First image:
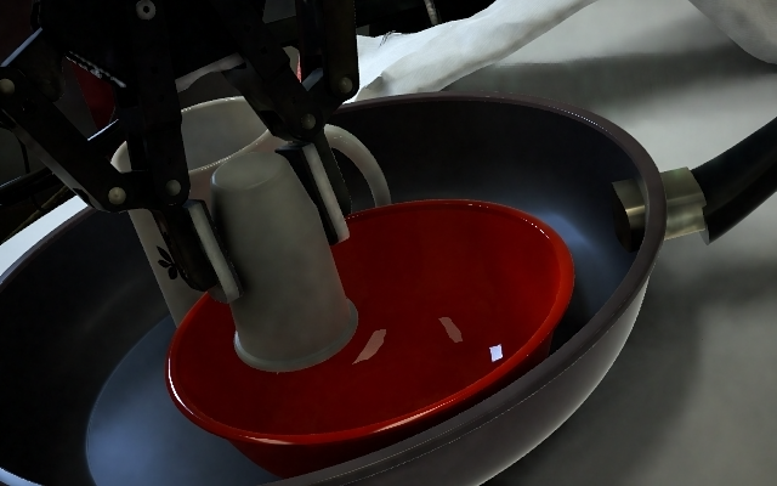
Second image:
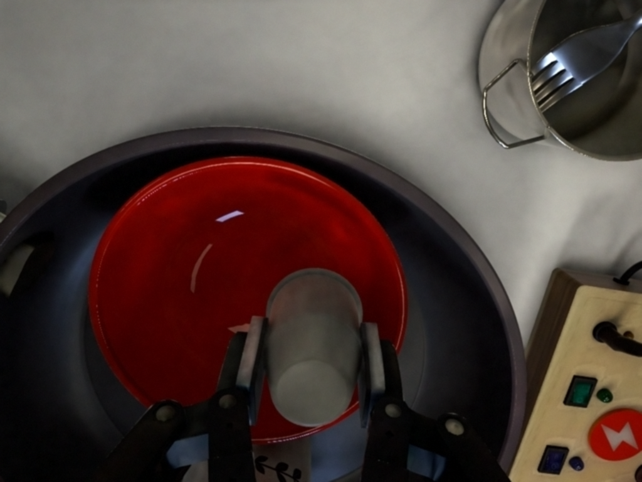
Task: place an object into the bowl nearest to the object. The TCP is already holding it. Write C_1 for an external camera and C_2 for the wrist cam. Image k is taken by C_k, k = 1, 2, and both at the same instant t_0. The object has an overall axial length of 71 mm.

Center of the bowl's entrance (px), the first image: [364, 304]
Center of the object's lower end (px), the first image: [297, 334]
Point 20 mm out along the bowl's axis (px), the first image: [350, 261]
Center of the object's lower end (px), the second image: [314, 312]
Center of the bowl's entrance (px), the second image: [249, 316]
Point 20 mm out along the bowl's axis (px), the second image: [243, 336]
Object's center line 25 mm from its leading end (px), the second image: [313, 334]
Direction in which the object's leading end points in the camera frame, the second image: [0.00, -0.22, 0.98]
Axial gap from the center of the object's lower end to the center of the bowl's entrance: 9 mm
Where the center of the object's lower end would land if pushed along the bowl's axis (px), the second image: [314, 304]
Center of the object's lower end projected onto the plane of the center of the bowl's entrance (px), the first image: [304, 354]

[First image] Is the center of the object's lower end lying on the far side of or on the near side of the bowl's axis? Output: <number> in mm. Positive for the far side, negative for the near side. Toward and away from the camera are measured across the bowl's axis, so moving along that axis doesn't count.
-20

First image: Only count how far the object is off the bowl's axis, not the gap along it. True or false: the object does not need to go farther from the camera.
False

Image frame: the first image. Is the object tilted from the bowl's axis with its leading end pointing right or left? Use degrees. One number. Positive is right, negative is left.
-3

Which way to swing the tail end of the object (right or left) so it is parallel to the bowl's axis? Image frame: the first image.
Left

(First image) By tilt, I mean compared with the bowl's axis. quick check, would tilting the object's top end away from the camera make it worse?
no

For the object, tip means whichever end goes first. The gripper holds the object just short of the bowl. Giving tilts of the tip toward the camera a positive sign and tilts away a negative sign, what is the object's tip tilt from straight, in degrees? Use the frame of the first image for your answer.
-4°

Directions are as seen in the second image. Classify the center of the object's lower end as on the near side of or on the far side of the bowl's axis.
Near side

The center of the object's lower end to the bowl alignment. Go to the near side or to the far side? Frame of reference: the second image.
Far side
